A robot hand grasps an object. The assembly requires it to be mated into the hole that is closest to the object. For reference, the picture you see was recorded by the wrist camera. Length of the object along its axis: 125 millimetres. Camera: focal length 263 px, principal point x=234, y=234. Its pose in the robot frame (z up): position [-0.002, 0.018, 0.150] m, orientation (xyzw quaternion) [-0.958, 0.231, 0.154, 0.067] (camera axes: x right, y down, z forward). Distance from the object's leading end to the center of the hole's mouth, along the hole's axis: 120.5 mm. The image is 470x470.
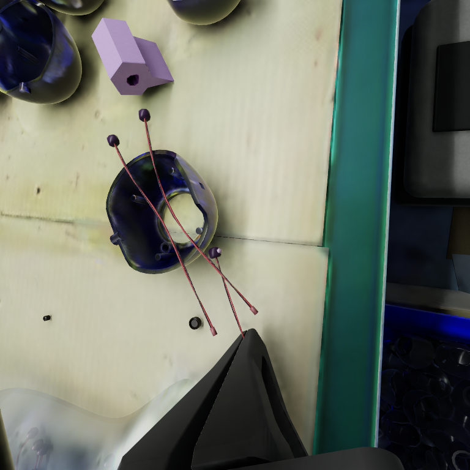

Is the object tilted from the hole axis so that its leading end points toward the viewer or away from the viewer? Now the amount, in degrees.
0°
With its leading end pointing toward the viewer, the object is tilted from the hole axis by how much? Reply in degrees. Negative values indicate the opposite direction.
0
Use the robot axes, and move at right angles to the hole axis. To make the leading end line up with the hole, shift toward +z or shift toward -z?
-z
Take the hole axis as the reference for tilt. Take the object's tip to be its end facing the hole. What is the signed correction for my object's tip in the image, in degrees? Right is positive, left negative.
-6°
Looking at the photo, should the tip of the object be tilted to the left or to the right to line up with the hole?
To the left.
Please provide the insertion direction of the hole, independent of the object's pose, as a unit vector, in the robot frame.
[0.00, 1.00, 0.00]
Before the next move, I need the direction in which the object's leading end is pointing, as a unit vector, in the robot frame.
[0.09, 1.00, -0.03]
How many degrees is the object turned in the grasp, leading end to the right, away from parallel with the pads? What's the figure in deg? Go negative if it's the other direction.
1
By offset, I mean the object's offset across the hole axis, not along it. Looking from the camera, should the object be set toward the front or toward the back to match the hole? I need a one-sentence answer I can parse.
It should be set toward the back.
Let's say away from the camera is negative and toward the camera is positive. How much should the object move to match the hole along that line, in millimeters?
-4 mm
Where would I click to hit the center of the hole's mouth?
x=132, y=80
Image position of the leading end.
x=213, y=247
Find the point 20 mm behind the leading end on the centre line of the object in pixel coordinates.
x=225, y=284
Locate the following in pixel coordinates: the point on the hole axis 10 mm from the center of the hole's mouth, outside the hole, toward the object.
x=138, y=92
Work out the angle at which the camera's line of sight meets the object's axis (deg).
79°
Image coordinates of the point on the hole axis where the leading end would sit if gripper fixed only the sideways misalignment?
x=209, y=251
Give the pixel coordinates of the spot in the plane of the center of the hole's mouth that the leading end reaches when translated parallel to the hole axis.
x=134, y=72
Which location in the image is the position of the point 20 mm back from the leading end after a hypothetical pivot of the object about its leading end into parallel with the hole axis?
x=229, y=283
